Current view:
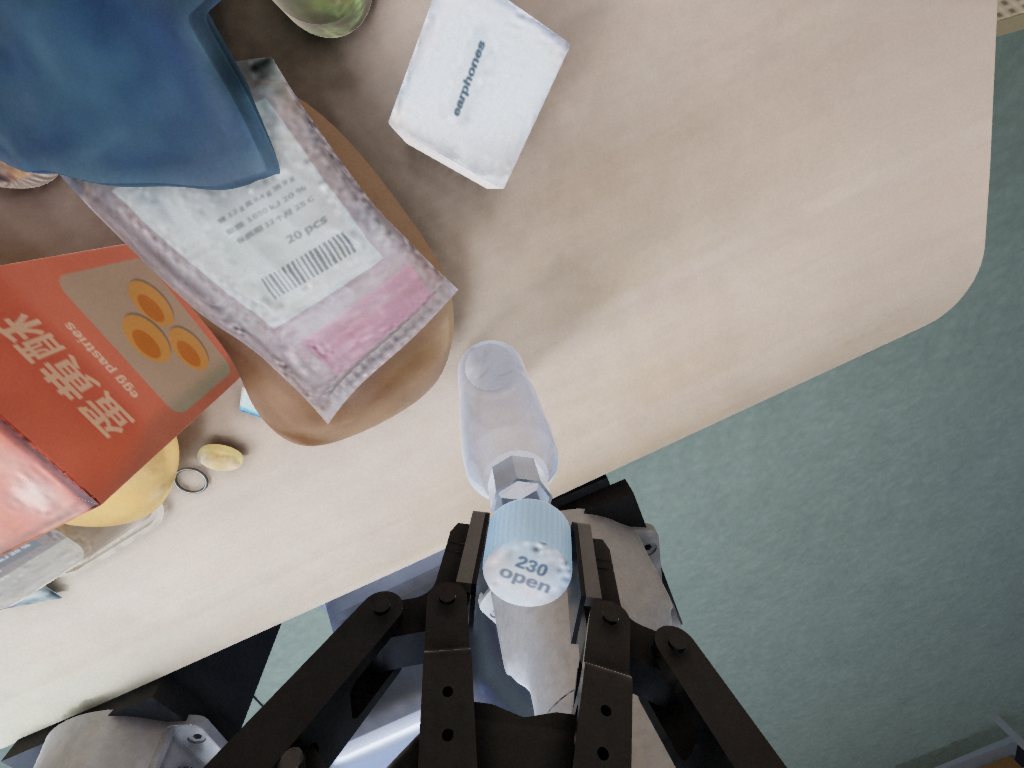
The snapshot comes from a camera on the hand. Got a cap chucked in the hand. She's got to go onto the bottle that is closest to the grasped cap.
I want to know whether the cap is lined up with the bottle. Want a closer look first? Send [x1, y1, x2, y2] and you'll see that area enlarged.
[420, 430, 620, 630]
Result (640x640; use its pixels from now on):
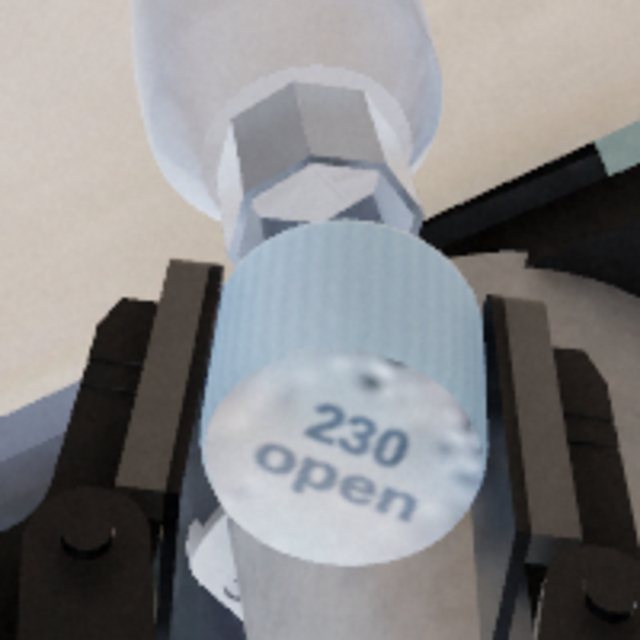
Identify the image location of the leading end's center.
[348, 327]
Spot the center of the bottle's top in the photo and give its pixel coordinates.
[326, 236]
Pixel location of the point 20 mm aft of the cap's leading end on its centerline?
[342, 446]
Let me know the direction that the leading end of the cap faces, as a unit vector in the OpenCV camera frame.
[0.07, -0.36, 0.93]
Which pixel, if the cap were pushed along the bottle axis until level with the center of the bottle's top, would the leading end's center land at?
[322, 217]
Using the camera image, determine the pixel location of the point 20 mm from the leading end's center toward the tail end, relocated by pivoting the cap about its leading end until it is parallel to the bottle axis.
[377, 451]
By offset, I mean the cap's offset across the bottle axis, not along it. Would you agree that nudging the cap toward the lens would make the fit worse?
Yes
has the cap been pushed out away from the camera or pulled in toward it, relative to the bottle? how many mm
pulled in toward the camera, 3.4 mm
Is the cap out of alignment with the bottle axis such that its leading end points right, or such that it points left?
right
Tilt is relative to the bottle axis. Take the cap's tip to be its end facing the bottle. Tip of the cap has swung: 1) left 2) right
2
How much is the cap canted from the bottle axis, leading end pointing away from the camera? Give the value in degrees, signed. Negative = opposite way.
5
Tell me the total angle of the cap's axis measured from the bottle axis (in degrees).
12°
